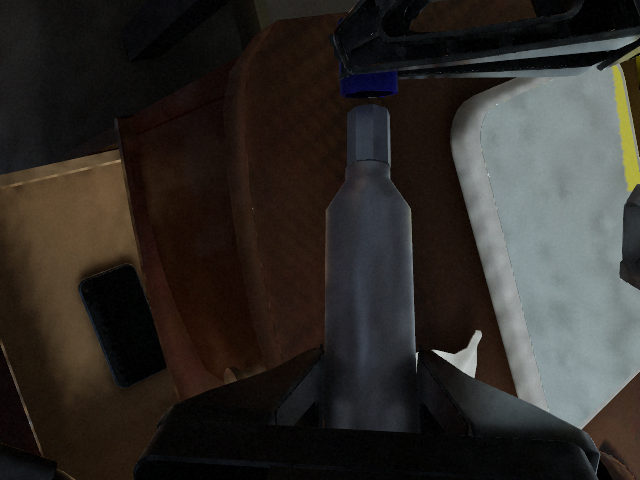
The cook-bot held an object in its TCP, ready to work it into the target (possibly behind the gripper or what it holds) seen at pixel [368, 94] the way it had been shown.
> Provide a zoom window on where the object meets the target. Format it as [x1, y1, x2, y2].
[280, 70, 480, 270]
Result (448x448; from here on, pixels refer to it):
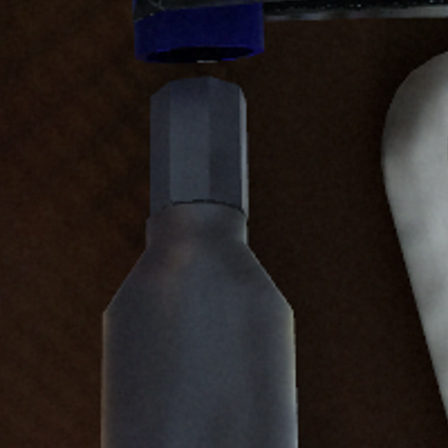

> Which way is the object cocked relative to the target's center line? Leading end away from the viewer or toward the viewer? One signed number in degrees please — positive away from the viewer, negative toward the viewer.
22
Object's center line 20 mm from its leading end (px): (199, 230)
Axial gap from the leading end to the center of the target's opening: 5.8 mm
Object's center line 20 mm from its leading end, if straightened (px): (202, 240)
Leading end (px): (198, 99)
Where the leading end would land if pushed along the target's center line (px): (197, 58)

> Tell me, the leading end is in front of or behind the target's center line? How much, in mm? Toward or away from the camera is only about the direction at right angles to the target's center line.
Can't tell exactly from this view: probably between 2.0 mm behind and 12.0 mm behind. I'd look again from closer, or from another side.
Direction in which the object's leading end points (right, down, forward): [0.01, -0.97, 0.26]

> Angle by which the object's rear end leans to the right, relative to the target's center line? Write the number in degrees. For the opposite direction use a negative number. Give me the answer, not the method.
-1
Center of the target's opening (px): (199, 54)
